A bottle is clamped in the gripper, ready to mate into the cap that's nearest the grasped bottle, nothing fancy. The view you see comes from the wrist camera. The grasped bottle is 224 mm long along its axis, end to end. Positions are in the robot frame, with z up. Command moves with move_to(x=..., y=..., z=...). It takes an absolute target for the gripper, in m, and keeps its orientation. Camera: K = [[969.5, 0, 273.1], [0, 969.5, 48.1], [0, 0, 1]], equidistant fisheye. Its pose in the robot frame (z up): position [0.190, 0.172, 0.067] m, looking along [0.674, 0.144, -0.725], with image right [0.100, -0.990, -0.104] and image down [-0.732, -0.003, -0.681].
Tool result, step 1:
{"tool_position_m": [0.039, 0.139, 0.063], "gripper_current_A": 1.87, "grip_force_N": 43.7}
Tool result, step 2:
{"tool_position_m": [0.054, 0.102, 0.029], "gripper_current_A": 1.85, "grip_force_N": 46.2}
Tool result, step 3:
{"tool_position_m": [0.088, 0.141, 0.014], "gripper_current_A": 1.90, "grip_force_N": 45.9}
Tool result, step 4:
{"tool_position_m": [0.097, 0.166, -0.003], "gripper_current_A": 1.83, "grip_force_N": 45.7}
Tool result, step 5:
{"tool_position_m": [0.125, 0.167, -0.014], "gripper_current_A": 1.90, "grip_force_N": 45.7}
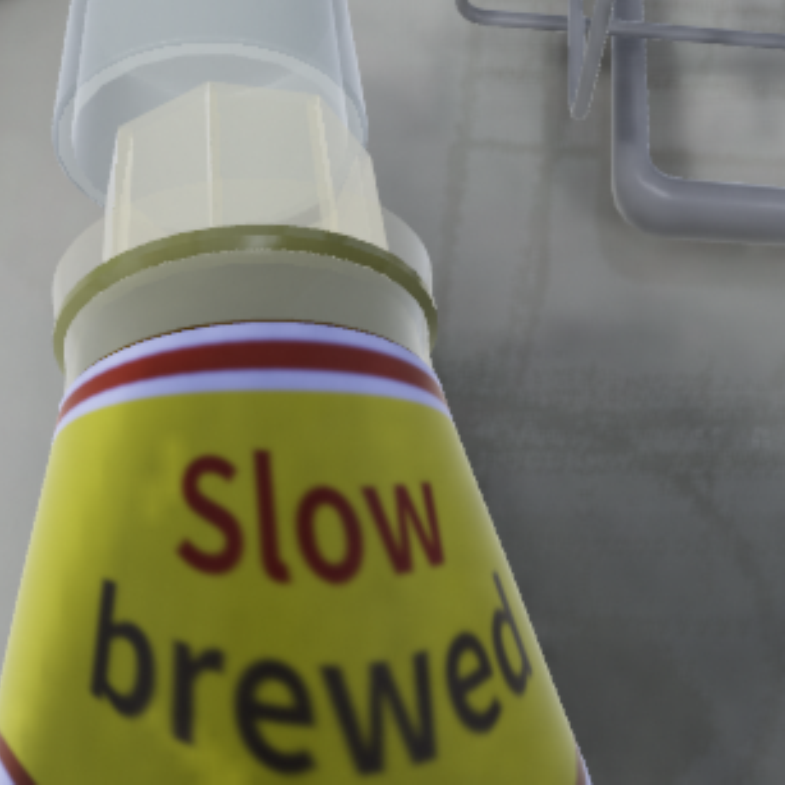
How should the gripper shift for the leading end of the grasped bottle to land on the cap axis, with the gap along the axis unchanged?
move_to(x=0.125, y=0.170, z=-0.014)
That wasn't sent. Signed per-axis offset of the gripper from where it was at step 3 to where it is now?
[0.037, 0.026, -0.028]
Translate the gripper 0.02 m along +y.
move_to(x=0.125, y=0.187, z=-0.014)
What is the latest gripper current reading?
1.90 A
